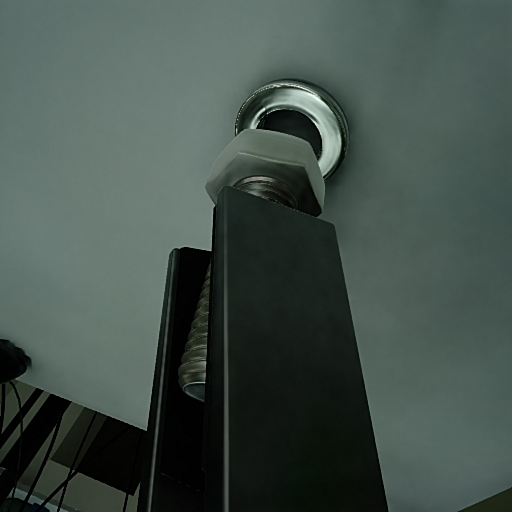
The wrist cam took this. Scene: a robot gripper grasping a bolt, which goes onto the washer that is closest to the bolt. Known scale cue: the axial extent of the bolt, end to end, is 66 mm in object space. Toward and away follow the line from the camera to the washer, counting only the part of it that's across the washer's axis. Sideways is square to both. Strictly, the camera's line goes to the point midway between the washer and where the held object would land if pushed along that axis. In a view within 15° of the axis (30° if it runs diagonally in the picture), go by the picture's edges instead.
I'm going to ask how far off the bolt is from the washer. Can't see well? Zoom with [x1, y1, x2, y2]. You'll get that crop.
[120, 10, 380, 270]
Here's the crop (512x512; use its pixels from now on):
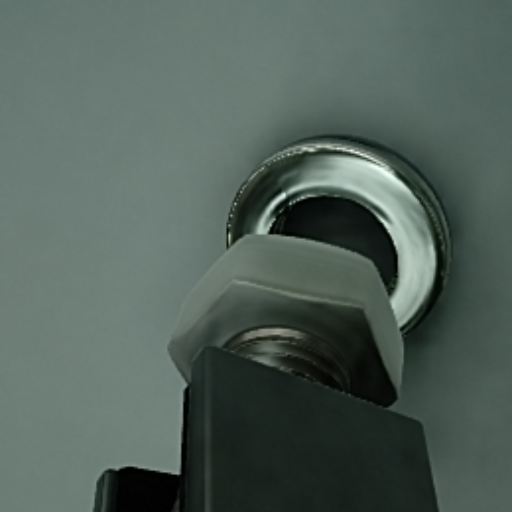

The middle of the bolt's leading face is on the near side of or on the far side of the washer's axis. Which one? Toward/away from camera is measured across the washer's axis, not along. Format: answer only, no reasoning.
Far side

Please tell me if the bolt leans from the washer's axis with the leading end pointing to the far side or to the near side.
Near side

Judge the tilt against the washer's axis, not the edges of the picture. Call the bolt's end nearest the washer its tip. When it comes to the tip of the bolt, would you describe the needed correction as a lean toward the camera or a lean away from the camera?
Away

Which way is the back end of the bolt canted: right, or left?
It's canted right.

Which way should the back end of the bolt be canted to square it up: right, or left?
It should be canted left.
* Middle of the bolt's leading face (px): (294, 320)
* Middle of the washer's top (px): (330, 260)
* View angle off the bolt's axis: 42 degrees
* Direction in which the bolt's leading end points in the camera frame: [0.17, -0.79, 0.58]
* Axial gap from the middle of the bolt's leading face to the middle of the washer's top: 15.5 mm
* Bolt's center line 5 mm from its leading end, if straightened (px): (284, 338)
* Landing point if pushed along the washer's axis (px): (322, 268)
